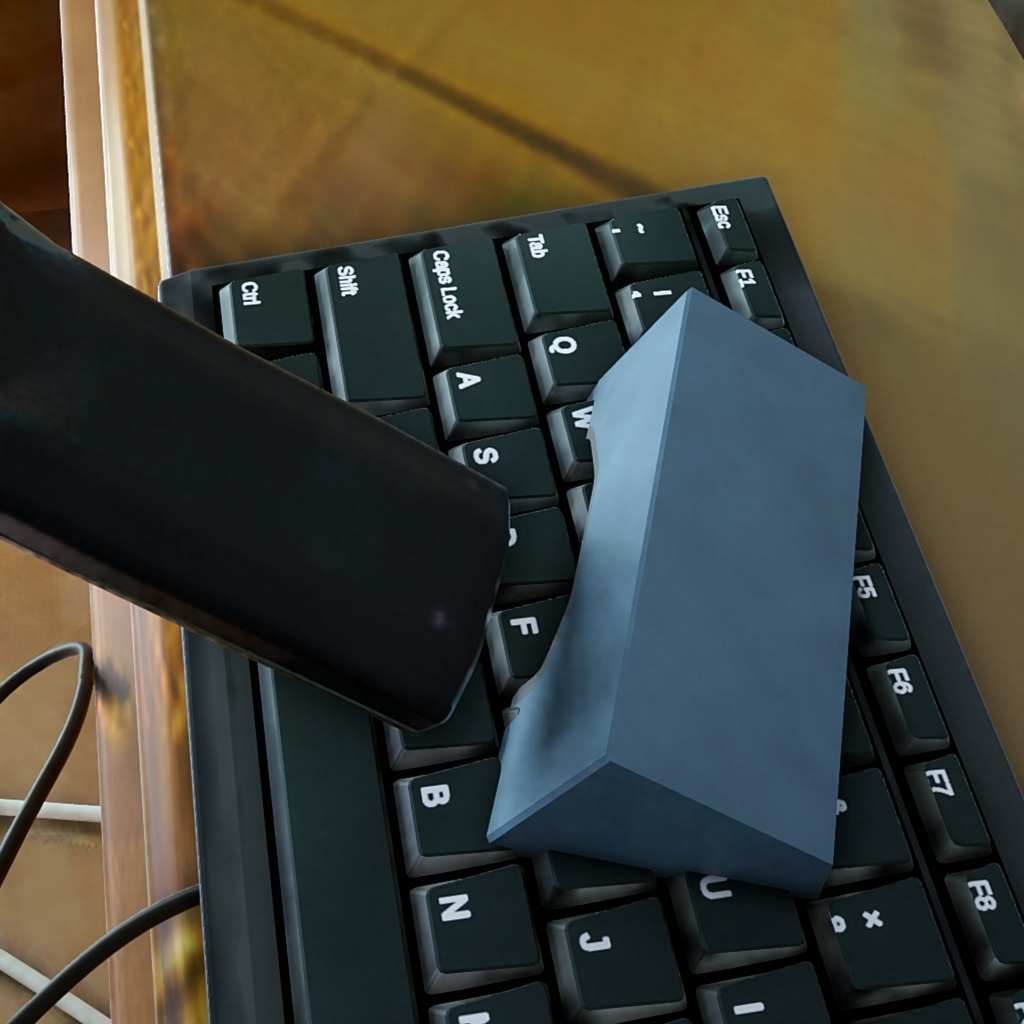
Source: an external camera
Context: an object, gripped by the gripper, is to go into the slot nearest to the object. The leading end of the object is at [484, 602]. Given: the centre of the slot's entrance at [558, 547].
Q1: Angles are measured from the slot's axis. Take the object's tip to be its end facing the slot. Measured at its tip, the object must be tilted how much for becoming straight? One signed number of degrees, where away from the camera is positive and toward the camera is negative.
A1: -3°

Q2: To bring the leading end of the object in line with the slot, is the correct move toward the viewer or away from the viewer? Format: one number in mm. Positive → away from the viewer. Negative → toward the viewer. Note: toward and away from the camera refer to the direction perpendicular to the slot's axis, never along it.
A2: 16

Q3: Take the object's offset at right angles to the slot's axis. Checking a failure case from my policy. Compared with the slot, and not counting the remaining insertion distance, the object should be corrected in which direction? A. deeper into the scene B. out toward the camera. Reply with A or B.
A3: A

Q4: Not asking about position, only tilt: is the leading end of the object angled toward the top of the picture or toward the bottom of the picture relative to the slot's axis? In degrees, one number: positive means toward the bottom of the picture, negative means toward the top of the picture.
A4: 2

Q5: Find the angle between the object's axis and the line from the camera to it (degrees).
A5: 70 deg

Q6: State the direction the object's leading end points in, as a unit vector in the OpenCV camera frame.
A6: [0.82, 0.47, 0.33]

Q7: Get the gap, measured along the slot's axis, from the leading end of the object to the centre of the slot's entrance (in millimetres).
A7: 13 mm

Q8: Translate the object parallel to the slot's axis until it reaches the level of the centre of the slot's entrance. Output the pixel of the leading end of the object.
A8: [549, 634]
